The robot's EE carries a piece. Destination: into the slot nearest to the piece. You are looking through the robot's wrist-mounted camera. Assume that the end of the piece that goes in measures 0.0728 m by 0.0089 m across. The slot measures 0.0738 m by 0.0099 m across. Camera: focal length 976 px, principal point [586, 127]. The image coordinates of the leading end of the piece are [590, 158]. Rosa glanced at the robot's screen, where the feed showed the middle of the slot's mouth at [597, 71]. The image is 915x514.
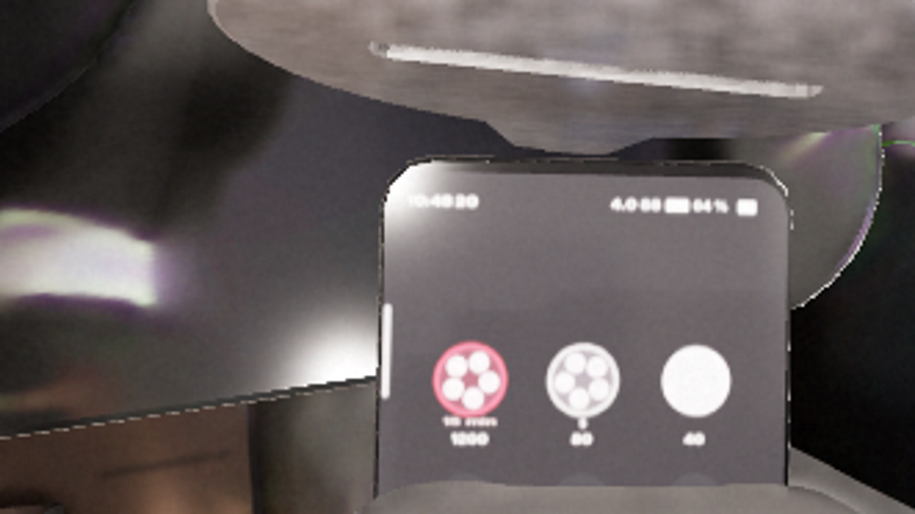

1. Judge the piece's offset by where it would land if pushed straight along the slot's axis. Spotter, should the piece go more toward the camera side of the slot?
Yes
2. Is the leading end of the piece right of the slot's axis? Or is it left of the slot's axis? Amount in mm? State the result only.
0 mm
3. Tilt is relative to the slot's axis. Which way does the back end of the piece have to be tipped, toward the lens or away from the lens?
Toward the lens
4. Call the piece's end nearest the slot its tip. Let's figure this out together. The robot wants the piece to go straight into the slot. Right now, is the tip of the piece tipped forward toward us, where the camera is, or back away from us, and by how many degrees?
Forward toward us, 8 degrees.
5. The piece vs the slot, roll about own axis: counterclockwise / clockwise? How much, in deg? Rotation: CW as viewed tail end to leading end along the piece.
Counterclockwise, 1°
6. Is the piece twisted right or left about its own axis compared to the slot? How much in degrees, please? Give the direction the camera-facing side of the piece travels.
Left, 1°
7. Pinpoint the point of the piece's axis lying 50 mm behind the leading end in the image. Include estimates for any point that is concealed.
[583, 441]
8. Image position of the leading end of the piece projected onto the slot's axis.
[592, 142]
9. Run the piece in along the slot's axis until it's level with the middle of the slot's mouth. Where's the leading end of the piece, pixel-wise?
[595, 93]
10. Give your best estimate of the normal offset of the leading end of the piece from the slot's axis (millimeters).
17 mm
